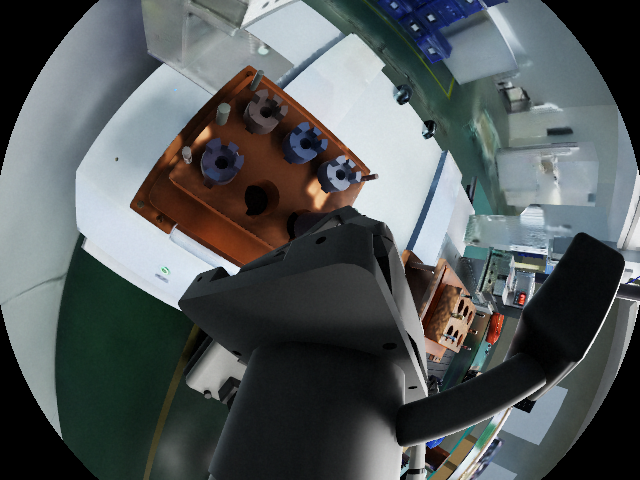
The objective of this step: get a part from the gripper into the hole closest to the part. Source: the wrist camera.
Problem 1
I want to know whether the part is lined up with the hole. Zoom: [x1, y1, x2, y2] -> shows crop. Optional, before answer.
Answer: [260, 180, 360, 280]
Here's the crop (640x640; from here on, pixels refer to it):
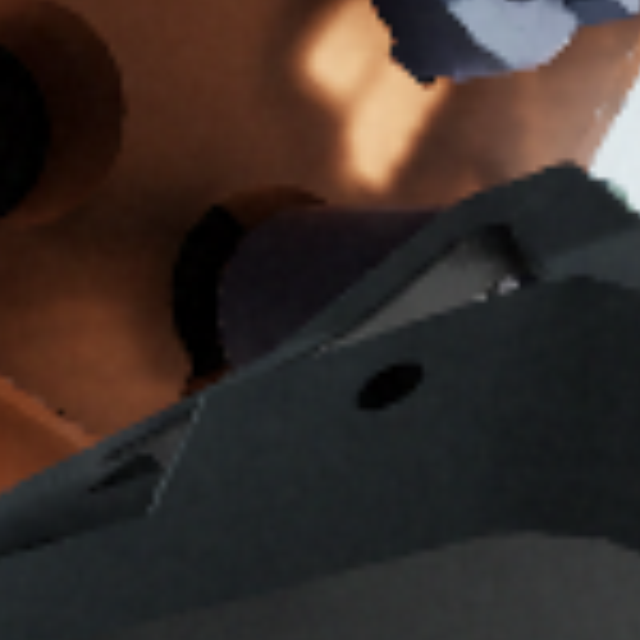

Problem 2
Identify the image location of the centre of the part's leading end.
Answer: (308, 313)

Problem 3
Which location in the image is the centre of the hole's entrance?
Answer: (267, 309)

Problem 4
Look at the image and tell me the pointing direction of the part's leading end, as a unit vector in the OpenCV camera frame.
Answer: [-0.59, -0.11, 0.80]

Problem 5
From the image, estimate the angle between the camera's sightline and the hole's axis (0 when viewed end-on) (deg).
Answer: 24.8°

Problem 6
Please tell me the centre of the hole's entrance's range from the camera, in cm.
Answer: 19.3 cm

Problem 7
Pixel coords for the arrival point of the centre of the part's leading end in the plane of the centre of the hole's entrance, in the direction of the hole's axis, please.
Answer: (286, 311)
